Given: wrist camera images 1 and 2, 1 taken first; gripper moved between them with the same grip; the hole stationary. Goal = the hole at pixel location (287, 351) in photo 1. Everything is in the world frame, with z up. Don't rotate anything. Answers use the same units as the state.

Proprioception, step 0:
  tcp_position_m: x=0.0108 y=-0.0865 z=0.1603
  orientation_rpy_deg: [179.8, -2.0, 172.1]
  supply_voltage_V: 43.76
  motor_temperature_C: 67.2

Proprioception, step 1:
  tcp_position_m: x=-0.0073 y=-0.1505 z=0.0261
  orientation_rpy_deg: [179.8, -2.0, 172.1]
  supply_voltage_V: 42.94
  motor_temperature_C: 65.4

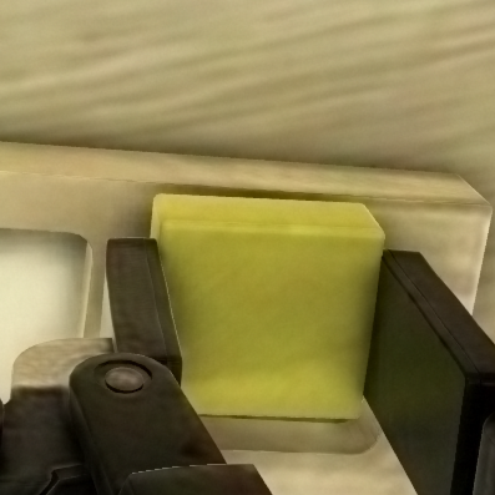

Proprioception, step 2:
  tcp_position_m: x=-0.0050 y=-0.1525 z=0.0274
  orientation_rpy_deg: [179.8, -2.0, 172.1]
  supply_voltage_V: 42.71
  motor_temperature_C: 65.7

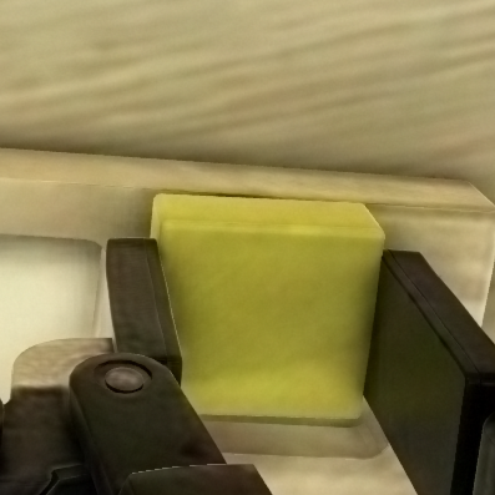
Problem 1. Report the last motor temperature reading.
65.7 C
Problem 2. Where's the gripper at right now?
x=-0.0050 y=-0.1525 z=0.0274
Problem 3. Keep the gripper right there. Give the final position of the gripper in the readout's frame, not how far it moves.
x=-0.0050 y=-0.1525 z=0.0274
